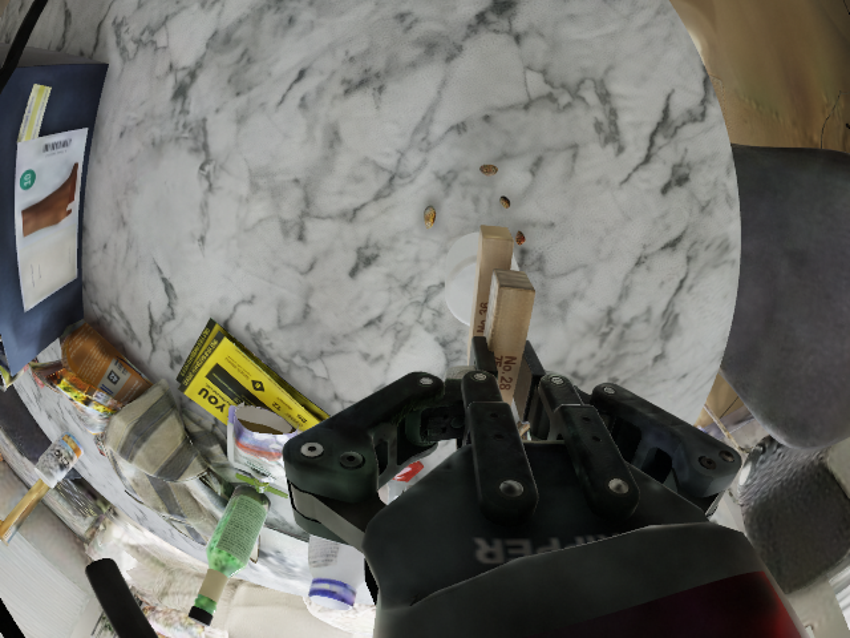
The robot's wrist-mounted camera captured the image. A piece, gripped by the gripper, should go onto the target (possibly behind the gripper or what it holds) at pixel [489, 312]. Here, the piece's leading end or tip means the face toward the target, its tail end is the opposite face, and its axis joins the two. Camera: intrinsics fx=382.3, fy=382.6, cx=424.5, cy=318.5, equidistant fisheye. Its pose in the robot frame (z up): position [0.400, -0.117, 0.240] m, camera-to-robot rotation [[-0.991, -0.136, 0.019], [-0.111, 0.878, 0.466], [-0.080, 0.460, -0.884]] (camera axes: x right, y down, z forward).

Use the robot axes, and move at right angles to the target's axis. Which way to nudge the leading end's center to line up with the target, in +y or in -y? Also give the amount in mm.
-y, 10 mm
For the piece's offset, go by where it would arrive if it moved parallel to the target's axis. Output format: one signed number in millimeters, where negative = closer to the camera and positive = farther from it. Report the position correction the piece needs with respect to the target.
-11
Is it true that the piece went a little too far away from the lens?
Yes
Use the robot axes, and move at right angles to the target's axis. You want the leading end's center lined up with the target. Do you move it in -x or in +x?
+x
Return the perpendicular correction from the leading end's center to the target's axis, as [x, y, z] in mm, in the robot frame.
[4.6, -10.4, 0.0]
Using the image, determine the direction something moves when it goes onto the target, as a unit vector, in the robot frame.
[0.00, 0.00, -1.00]
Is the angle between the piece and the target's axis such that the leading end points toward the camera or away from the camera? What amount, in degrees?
away, 3°
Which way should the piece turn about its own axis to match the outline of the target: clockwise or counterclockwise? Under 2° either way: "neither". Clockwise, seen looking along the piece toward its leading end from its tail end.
neither
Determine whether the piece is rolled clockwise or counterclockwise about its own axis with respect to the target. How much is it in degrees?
clockwise, 1°
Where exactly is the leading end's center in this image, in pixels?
x=496, y=345
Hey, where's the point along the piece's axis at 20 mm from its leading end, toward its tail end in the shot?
x=501, y=367
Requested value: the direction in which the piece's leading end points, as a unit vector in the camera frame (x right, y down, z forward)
[0.07, -0.41, 0.91]
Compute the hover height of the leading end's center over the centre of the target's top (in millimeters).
12 mm
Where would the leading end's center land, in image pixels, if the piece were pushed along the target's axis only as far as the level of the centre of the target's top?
x=494, y=332
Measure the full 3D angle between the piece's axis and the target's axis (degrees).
3°
